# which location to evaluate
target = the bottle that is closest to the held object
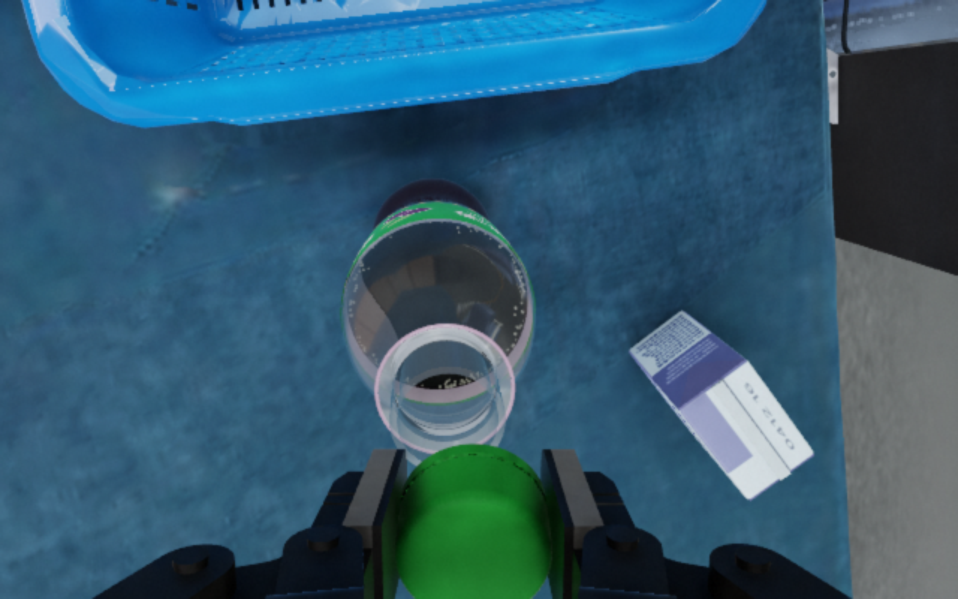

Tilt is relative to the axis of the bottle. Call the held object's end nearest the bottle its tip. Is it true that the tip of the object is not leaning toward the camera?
No
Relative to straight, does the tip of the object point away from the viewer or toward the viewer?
toward
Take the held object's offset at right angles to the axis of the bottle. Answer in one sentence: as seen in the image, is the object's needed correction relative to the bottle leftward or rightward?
Its needed correction is leftward.
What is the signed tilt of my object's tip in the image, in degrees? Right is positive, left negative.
4°
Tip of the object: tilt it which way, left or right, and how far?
4° to the left
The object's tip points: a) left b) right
b
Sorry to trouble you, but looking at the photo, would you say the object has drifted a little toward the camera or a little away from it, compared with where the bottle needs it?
away
